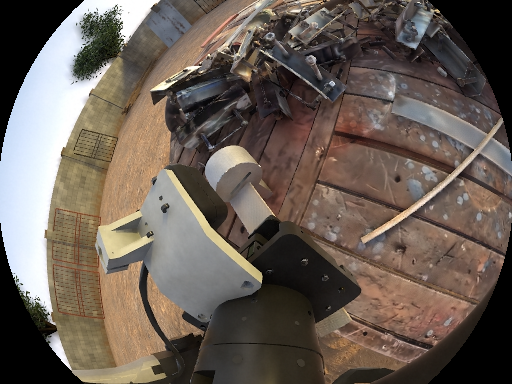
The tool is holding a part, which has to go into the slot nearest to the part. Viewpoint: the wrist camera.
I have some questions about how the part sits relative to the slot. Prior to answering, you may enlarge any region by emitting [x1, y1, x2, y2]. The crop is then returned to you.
[200, 130, 300, 230]
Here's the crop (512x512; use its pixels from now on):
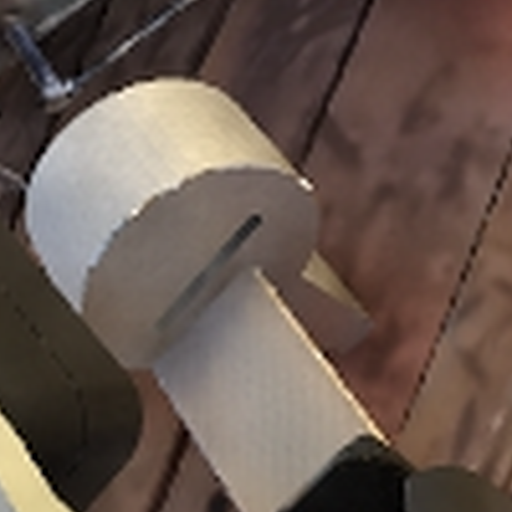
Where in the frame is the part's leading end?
[201, 317]
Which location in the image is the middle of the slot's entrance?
[205, 275]
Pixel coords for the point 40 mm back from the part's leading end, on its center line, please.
[286, 443]
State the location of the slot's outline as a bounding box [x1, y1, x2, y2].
[148, 212, 265, 335]
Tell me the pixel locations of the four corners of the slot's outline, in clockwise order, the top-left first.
[253, 212], [265, 218], [160, 335], [148, 331]
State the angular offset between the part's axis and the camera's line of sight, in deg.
56°
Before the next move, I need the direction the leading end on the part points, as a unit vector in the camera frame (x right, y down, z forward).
[-0.51, -0.69, 0.51]
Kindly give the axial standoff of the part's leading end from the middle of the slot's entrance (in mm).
1.8 mm
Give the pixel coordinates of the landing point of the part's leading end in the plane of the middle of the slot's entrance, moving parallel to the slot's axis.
[197, 312]
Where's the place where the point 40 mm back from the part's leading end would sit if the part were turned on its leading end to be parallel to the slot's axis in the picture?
[286, 441]
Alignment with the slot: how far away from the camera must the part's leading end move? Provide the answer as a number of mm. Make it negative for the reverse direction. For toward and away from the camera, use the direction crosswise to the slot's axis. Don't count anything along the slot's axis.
-10.3
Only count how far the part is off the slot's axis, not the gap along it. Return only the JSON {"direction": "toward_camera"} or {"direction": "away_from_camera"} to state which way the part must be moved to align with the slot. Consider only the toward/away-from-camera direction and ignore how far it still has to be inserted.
{"direction": "toward_camera"}
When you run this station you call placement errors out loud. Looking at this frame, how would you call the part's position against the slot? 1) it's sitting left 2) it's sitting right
1
